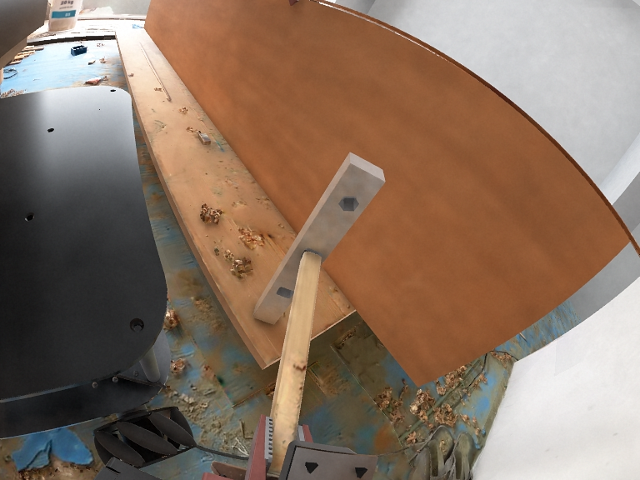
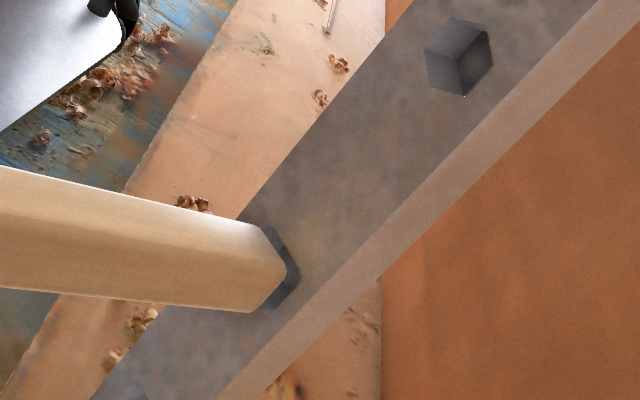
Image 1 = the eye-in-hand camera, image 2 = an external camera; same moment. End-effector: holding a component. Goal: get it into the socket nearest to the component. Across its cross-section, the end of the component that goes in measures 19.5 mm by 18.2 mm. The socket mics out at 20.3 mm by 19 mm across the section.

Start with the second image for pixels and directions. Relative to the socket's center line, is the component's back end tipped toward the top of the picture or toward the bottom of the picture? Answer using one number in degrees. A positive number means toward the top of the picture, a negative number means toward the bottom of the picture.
9.0
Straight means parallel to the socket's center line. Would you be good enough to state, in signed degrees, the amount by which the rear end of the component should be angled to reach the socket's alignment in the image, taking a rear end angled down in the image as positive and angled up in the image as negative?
+9.0°
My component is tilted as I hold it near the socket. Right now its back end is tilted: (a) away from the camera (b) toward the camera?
b
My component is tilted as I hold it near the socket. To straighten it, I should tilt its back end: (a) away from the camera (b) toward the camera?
a
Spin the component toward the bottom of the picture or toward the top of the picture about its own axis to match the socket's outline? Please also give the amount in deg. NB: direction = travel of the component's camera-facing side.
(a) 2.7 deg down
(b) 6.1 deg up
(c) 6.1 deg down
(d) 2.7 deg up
c
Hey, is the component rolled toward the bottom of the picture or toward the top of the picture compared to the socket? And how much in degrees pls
up, 6.1 deg
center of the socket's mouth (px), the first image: (311, 256)
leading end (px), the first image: (311, 258)
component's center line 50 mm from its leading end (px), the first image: (305, 289)
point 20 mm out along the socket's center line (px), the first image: (309, 269)
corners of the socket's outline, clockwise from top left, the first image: (306, 247), (323, 254), (315, 264), (299, 257)
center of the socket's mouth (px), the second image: (267, 269)
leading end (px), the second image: (258, 269)
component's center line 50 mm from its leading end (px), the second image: (114, 245)
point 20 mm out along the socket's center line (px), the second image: (214, 274)
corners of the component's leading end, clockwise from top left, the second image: (261, 225), (293, 272), (255, 314), (225, 267)
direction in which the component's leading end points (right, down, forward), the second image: [0.57, 0.18, 0.80]
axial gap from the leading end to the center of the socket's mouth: 3.7 mm
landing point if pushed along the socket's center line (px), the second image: (267, 268)
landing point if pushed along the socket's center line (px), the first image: (311, 255)
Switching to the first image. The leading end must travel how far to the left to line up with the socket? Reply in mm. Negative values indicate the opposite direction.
-0.1
